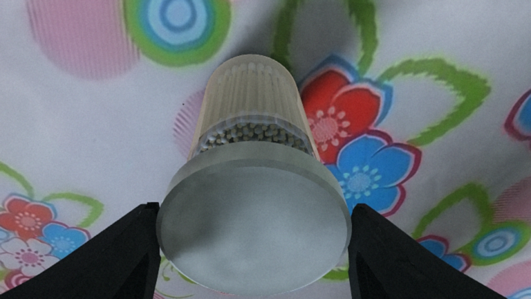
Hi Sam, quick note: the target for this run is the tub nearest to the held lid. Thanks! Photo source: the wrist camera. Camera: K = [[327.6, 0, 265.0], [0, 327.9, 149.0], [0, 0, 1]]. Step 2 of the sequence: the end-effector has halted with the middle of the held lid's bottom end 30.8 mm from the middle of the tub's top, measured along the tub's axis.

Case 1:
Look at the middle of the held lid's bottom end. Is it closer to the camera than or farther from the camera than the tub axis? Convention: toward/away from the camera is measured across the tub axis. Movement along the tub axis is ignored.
Closer

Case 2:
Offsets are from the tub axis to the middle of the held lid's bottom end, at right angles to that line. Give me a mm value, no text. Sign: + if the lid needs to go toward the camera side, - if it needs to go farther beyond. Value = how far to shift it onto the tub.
-7

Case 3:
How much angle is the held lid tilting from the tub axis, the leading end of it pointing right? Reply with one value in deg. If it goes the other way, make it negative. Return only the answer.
2

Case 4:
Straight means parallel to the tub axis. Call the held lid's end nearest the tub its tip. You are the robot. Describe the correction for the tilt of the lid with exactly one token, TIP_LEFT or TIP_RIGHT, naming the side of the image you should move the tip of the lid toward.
TIP_LEFT

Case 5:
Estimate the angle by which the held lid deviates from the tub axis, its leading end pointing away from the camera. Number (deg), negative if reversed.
-1
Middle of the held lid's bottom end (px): (255, 217)
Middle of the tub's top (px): (254, 175)
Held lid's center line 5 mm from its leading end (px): (255, 230)
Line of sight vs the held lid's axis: 45°
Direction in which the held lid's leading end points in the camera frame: [-0.02, -0.55, 0.84]
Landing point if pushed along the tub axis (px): (253, 160)
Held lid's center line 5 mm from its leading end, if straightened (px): (255, 229)
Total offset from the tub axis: 7 mm
